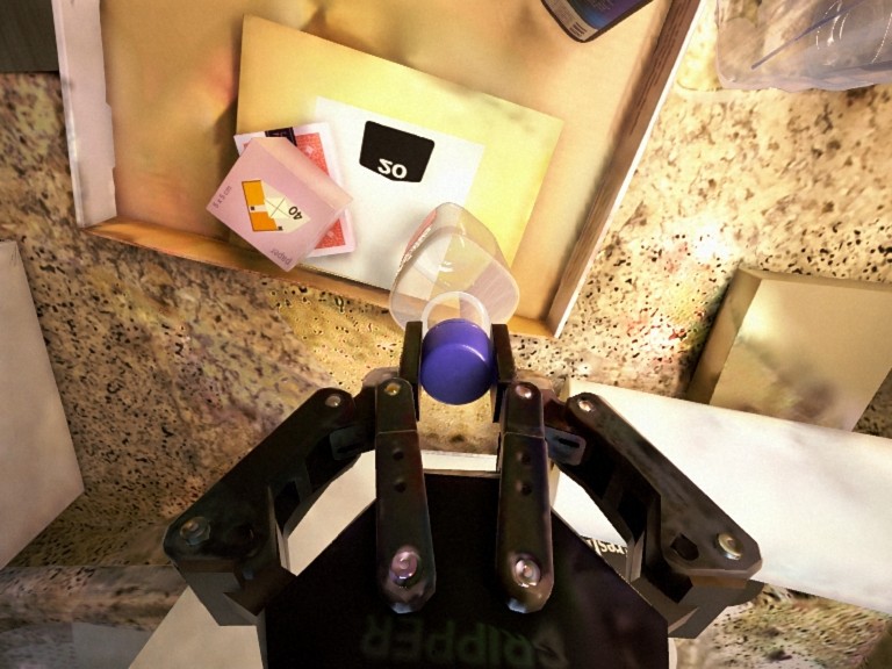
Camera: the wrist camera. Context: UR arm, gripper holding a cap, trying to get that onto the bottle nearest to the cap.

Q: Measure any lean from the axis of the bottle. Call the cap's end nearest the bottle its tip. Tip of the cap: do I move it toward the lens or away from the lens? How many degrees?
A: Away from the lens, 4°
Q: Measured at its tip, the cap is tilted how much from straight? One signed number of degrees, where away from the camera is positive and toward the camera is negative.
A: -4°
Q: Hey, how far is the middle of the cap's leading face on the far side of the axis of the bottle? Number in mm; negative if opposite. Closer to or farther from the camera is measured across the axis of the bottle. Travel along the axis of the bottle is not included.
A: -0.8
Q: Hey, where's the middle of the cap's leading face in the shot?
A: (456, 347)
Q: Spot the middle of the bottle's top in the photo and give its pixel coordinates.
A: (455, 340)
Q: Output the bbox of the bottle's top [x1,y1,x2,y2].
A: [429, 317, 481, 363]
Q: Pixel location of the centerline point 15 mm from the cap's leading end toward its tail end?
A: (456, 367)
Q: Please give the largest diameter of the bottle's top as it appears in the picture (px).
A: 52
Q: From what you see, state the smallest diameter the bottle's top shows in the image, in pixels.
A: 46
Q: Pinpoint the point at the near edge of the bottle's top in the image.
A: (454, 316)
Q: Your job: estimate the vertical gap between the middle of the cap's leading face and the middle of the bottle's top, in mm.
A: 8.3
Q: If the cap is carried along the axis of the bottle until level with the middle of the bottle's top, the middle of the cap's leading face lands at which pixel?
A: (455, 339)
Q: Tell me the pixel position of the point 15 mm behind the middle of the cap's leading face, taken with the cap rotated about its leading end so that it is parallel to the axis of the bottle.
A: (456, 365)
